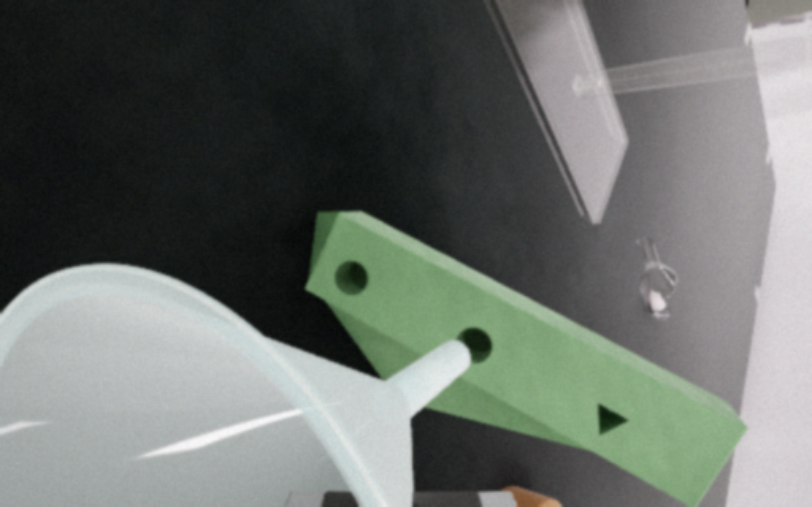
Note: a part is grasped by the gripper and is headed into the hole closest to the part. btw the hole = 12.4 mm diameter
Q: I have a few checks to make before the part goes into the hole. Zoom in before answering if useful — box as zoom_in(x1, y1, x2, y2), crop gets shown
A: zoom_in(380, 280, 540, 440)
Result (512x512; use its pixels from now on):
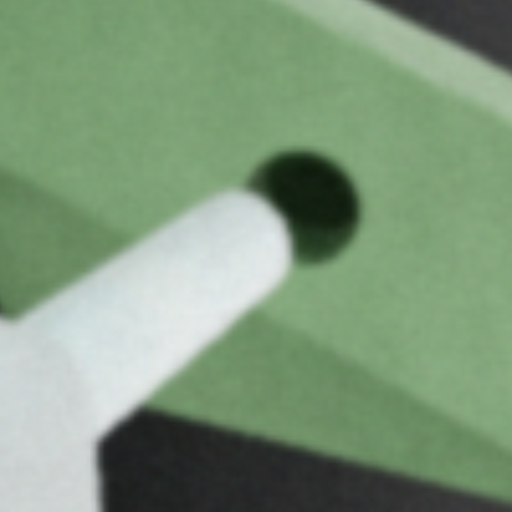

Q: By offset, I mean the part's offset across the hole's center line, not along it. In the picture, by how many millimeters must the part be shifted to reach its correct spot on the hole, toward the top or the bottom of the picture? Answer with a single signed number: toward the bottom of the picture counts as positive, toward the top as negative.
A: +2.0 mm
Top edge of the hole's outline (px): (300, 150)
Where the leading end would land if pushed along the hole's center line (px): (279, 188)
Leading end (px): (240, 242)
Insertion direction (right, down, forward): [0.26, -0.09, 0.96]
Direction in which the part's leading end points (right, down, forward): [0.47, -0.14, 0.87]
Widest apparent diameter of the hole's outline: 120 px
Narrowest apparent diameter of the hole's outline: 112 px

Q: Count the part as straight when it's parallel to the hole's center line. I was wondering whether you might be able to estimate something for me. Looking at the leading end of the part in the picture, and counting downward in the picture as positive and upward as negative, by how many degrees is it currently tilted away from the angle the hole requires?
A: -3°
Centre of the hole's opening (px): (300, 208)
